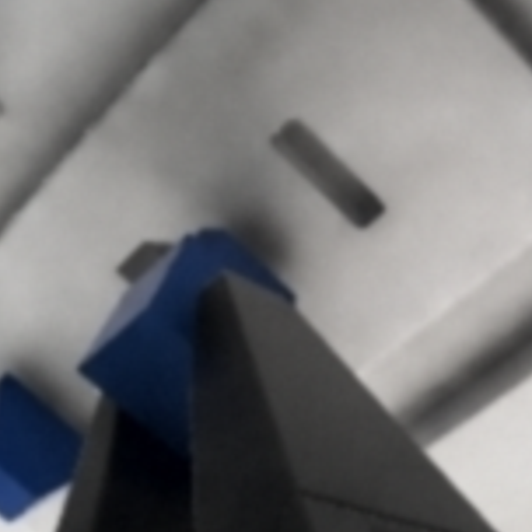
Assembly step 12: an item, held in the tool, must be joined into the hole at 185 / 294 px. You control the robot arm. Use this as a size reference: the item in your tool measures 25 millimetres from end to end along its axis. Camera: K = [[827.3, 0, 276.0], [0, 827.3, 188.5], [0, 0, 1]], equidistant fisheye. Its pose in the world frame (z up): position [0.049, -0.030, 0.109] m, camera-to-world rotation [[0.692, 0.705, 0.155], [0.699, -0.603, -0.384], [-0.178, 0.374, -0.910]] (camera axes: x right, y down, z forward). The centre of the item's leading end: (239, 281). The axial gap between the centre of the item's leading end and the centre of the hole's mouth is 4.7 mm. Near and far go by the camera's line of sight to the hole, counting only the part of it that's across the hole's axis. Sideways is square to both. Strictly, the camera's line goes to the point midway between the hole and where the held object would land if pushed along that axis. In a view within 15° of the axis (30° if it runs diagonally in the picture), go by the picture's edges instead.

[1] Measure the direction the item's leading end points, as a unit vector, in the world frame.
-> [-0.03, 0.02, -1.00]

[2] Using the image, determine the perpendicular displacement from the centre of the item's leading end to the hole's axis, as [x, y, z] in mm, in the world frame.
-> [-2.2, -10.1, 0.0]

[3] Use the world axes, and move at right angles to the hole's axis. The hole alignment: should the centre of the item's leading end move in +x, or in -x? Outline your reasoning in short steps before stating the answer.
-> Move right ≈ -5.5 mm, along [0.94, 0.34, 0.00]
Move away from the camera ≈ 8.8 mm, along [0.34, -0.94, 0.00]
x: -5.5 × 0.94 + 8.8 × 0.34 = -2.2 mm
Answer: -x

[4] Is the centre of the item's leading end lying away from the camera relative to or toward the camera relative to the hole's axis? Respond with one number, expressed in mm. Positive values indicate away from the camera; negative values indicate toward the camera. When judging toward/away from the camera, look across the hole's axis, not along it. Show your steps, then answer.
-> Leading end at (239, 281), hole at (185, 294)
Gap along the axis ≈ 4.7 mm
Pushed straight in, it lands at (246, 264)
Its miss has a component of 55.4 px toward the camera
Scale that way ≈ 6.31 px/mm
Offset = 55.4 / 6.31 = 8.8 mm
Answer: -8.8

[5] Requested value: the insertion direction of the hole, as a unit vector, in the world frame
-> [0.00, 0.00, -1.00]

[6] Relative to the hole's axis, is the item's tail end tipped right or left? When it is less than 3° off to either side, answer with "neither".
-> neither

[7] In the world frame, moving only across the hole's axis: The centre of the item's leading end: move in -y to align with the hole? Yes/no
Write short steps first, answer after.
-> Move right ≈ -5.5 mm, along [0.94, 0.34, 0.00]
Move away from the camera ≈ 8.8 mm, along [0.34, -0.94, 0.00]
y: -5.5 × 0.34 + 8.8 × -0.94 = -10.1 mm
Answer: Yes

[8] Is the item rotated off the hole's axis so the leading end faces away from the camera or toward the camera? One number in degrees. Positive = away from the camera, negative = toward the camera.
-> -2

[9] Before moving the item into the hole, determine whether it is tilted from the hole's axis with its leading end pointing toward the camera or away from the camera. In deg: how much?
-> Toward, 2°

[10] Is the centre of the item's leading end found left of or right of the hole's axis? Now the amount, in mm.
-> Right, 5.5 mm

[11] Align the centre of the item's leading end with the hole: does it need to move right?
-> No
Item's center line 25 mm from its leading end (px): (189, 404)
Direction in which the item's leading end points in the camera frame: [0.17, -0.41, 0.90]
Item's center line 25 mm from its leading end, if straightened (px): (185, 397)
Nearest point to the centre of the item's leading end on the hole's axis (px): (175, 312)
